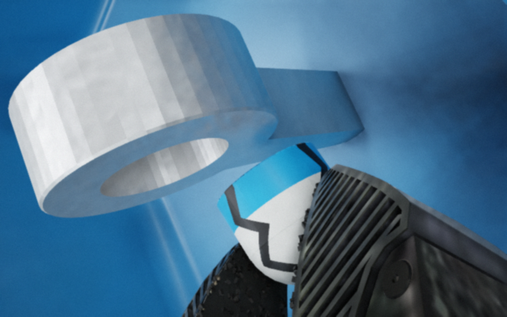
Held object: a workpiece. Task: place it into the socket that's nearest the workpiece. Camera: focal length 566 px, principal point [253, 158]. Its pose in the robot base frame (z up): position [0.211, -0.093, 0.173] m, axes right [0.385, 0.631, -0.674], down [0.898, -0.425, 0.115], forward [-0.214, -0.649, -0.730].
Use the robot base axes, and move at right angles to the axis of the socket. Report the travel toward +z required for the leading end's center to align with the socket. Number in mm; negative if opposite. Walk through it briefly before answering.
Move to the right ≈ -21.2 mm, along [0.00, 0.70, -0.72]
Move away from the viewer ≈ 2.0 mm, along [0.00, -0.72, -0.70]
z: -21.2 × -0.72 + 2.0 × -0.7 = 13.9 mm
Answer: 13.9
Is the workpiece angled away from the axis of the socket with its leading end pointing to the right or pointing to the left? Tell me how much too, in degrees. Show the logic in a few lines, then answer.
Leading end at [265, 175]
10 mm back along its center line: [288, 211]
If it were straight, that would be at [282, 214]
The difference has a component of 7.2 px to the right
At about 4.29 px/mm, that's 7.2 / 4.29 = 1.7 mm
Its tail end leans asin(1.7 / 10) = 10° that way, so its leading end points to the left
Answer: left, 10 degrees
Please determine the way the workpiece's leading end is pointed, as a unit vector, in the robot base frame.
[-0.98, -0.17, 0.07]
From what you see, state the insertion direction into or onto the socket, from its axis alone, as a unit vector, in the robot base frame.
[-1.00, 0.00, 0.00]
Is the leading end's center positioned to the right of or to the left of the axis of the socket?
right
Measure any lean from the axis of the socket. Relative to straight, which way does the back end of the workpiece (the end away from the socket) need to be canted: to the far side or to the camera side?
Far side
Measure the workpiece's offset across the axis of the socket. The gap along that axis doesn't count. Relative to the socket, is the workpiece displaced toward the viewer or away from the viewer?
Toward the viewer
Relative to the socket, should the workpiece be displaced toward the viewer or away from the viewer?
Away from the viewer
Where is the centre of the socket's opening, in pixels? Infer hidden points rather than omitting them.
[166, 168]
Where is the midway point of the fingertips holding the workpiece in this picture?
[297, 192]
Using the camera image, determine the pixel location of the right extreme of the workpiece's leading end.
[313, 146]
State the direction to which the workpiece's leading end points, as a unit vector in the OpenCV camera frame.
[-0.53, -0.80, 0.27]
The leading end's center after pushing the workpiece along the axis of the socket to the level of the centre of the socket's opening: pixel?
[247, 133]
